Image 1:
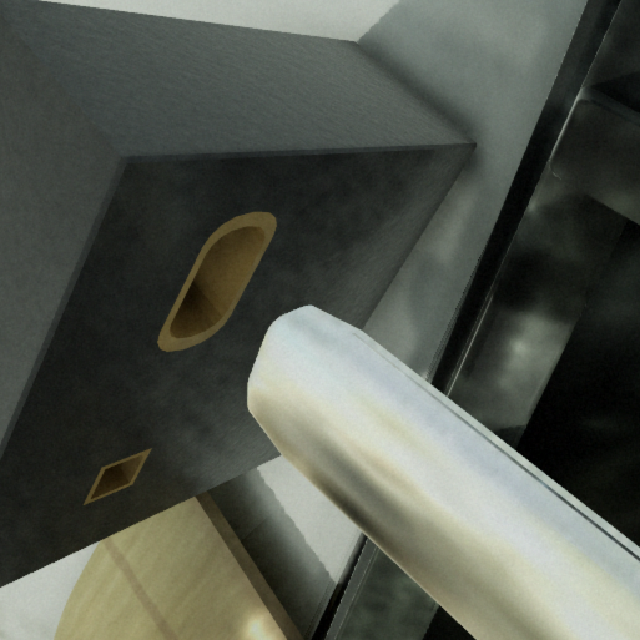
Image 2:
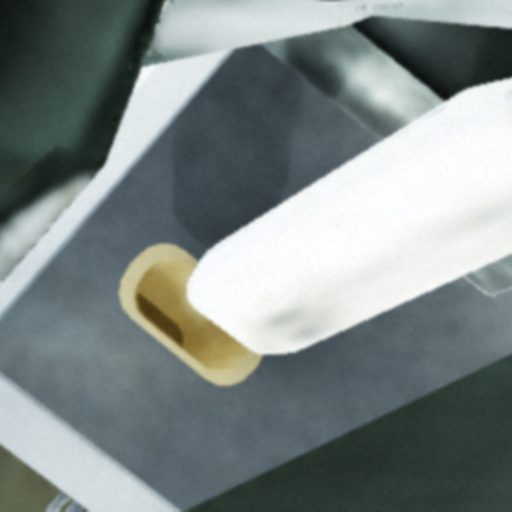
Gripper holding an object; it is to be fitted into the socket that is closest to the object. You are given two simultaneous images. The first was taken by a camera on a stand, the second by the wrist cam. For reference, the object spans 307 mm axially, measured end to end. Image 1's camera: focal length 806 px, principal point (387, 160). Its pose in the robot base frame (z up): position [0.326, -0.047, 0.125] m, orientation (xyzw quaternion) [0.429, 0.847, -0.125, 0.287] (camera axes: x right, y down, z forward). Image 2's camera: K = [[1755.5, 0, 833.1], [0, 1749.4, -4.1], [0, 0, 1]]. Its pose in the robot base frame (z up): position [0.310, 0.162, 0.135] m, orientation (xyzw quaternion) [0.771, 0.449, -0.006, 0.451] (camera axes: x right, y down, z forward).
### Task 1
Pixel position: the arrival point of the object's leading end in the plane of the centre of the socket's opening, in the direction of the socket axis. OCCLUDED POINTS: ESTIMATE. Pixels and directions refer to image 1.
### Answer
(216, 284)
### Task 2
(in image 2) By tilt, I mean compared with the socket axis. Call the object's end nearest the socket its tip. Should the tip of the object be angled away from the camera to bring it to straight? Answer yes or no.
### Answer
no
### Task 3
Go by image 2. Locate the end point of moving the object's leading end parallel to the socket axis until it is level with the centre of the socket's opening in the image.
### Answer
(196, 316)
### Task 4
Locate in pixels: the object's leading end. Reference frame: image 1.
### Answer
(271, 350)
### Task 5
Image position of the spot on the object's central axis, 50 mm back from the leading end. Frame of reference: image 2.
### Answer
(378, 231)
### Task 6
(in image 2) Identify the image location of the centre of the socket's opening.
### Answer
(195, 315)
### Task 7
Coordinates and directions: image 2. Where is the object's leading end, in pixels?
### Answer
(234, 310)
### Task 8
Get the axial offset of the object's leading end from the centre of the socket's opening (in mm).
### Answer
12.9 mm
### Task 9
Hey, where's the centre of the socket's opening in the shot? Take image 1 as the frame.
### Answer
(217, 283)
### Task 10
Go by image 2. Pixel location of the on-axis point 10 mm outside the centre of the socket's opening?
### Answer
(224, 310)
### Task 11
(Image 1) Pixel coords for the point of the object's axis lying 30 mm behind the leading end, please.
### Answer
(450, 501)
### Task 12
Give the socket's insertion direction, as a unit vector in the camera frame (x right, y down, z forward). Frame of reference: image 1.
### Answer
[-0.66, -0.60, 0.46]
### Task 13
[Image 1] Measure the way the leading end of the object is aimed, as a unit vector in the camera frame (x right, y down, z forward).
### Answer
[-0.75, -0.47, 0.46]
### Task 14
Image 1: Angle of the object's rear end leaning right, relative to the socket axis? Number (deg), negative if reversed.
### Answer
9
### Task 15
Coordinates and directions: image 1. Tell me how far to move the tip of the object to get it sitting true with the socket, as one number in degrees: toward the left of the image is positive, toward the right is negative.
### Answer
-9°
